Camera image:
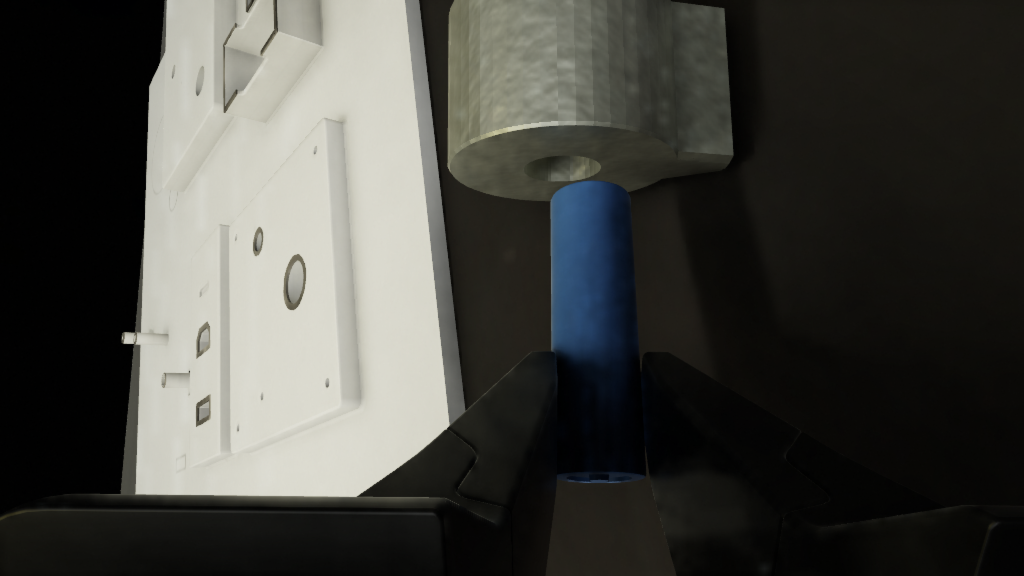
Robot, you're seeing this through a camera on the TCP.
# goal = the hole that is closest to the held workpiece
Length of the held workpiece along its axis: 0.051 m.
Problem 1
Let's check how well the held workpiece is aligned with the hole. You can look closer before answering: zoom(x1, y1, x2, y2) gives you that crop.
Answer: zoom(320, 0, 830, 510)
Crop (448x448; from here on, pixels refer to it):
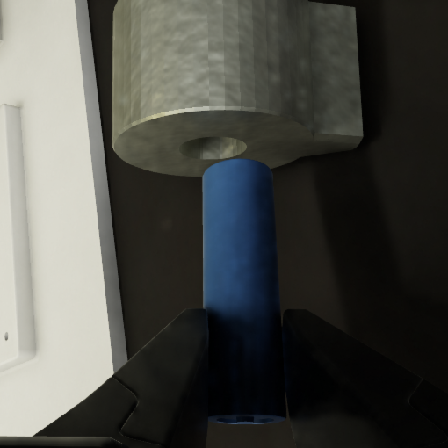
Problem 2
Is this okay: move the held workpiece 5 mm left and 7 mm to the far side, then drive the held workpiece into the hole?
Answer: No. Swing the held workpiece's tail end 13° to the far side, pivoting on its leading end. Then make that move, and guide it straight in.
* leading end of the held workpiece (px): (237, 172)
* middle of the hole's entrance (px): (212, 148)
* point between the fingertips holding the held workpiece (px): (237, 336)
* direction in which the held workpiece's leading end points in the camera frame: [0.01, -0.93, 0.37]
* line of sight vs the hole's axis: 71°
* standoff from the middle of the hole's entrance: 8 mm
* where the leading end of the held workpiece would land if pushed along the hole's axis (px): (236, 136)
